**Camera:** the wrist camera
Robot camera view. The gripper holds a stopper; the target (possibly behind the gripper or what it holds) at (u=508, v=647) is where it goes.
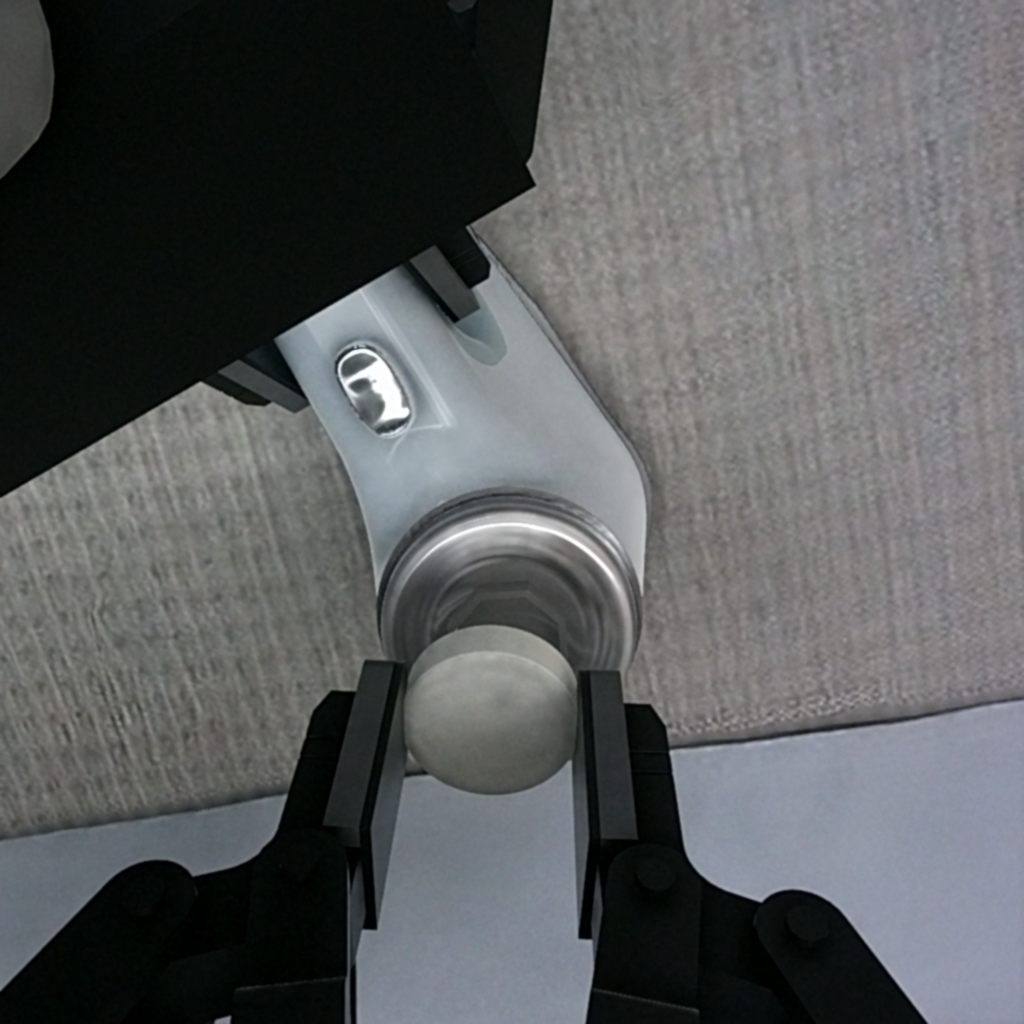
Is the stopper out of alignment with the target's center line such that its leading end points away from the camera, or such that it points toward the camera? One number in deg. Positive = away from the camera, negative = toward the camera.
-11
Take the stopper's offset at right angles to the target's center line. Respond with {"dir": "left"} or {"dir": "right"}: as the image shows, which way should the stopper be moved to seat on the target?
{"dir": "right"}
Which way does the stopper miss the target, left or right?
left
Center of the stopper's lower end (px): (492, 697)
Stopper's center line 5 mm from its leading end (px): (491, 716)
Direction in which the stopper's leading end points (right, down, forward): [0.03, -0.45, 0.89]
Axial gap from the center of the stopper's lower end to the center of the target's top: 22.5 mm
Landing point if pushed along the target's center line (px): (495, 647)
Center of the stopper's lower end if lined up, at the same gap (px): (506, 698)
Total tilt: 11 deg
